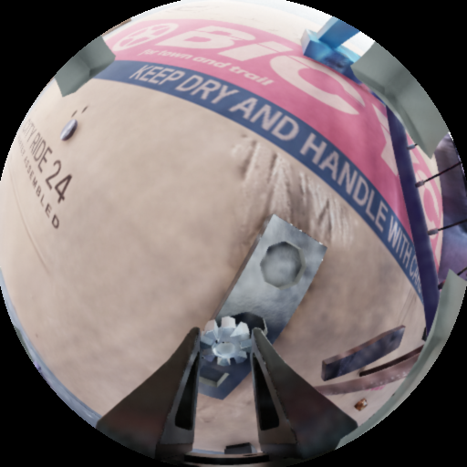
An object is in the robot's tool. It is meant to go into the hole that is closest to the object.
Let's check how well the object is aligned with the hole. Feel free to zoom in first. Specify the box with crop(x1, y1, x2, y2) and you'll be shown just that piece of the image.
crop(140, 260, 270, 390)
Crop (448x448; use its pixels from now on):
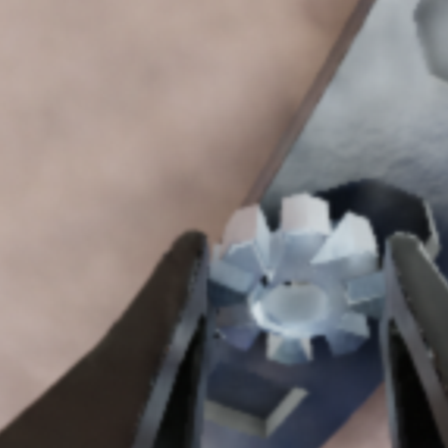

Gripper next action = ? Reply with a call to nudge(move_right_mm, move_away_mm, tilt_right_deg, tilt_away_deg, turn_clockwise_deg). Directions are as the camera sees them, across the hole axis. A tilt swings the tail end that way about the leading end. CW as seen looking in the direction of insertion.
nudge(12.6, 4.3, 1, -3, 0)

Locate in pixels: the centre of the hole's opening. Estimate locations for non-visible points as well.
(359, 249)

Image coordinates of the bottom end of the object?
(296, 265)

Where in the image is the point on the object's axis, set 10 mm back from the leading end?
(297, 297)

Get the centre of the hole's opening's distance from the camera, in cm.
12.2 cm

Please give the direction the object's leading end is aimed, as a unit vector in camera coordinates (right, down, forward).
[-0.05, 0.00, 1.00]

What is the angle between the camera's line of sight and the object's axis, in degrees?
36.2

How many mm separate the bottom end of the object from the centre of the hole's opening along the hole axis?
9.5 mm

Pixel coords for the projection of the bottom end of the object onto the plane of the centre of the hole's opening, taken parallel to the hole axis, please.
(295, 240)
